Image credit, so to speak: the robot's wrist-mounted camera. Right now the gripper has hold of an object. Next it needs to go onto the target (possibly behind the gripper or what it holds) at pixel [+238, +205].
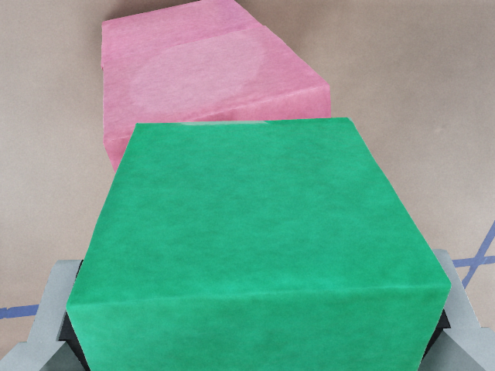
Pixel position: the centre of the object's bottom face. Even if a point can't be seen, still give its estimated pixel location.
[245, 214]
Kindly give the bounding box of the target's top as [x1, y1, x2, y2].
[99, 84, 335, 302]
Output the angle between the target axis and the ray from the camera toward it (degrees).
40 deg
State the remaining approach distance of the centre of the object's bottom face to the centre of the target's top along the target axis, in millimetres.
13.7 mm
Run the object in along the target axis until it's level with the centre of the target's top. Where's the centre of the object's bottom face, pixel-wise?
[232, 183]
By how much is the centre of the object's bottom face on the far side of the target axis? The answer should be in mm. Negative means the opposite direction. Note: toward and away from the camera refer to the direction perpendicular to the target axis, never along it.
-7.9
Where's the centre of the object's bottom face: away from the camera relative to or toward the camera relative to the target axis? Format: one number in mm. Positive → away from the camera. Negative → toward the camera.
-7.9
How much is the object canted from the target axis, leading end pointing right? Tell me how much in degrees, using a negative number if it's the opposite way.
13
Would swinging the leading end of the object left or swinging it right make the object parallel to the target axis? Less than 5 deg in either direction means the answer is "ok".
Left
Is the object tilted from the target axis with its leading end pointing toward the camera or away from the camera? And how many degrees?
Away, 5 deg
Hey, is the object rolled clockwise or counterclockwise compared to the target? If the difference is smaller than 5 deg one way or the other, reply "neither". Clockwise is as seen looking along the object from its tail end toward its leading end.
Clockwise
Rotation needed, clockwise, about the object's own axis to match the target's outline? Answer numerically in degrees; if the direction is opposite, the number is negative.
-7
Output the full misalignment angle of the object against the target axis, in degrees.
14 deg
